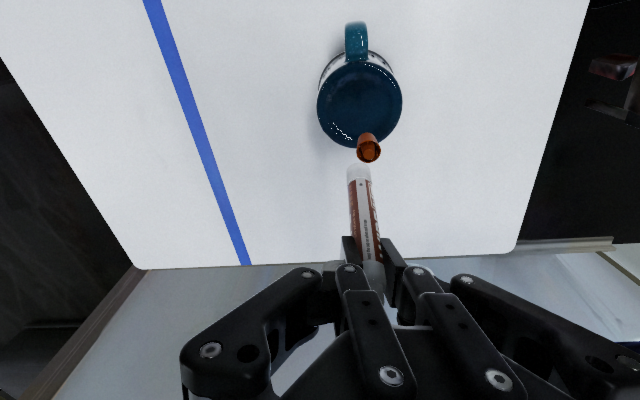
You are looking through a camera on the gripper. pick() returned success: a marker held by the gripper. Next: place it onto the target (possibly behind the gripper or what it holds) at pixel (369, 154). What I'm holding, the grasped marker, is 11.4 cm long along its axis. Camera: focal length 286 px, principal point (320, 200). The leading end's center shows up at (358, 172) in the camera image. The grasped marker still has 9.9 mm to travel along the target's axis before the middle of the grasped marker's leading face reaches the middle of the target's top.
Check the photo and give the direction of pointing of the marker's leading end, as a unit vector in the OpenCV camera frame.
[0.02, -0.71, 0.70]

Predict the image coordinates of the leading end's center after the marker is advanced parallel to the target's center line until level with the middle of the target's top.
(357, 166)

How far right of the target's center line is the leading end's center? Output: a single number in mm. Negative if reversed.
-9.5

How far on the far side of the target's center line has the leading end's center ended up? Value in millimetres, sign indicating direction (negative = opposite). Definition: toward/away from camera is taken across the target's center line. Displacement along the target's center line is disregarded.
8.0

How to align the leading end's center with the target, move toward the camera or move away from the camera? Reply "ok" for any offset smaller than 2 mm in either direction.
Toward

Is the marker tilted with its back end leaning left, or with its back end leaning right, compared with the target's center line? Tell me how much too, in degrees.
0°

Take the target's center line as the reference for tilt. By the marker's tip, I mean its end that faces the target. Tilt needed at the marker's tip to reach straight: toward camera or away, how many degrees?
Away, 13°

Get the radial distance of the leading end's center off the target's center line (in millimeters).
12.4 mm
